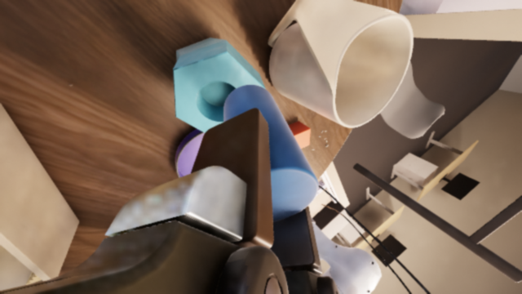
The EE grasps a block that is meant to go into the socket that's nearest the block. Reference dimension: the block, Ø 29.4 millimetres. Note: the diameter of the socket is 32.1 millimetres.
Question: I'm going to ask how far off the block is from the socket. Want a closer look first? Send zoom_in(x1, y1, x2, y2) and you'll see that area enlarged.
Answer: zoom_in(140, 10, 390, 260)
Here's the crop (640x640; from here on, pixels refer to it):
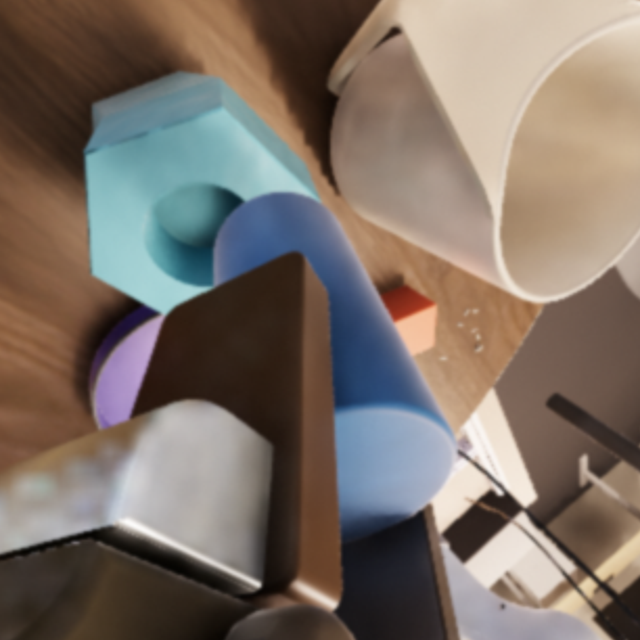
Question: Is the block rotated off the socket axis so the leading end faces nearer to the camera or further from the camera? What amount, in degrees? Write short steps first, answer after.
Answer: If it were straight, the block would be seen about 32° from end-on
It's seen about 29° from end-on
Its back end leans 32 - 29 = 3° nearer to the camera, so its leading end points further from the camera
Final answer: 3° further
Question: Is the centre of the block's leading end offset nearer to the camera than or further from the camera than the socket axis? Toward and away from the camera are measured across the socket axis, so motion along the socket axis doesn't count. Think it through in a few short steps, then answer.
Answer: Leading end at (281, 256), socket at (204, 239)
Gap along the axis ≈ 27.2 mm
Pushed straight in, it lands at (269, 201)
Its miss has a component of 34.7 px nearer to the camera
Scale that way ≈ 3.41 px/mm
Offset = 34.7 / 3.41 = 10.2 mm
Final answer: nearer
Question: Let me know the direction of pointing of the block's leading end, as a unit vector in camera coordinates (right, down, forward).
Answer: [-0.18, -0.64, 0.75]
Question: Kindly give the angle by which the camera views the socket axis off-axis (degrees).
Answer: 30
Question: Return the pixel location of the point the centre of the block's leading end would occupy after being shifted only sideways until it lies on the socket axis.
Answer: (203, 298)
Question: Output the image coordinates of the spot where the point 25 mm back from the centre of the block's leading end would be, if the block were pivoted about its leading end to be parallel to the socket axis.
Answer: (297, 329)
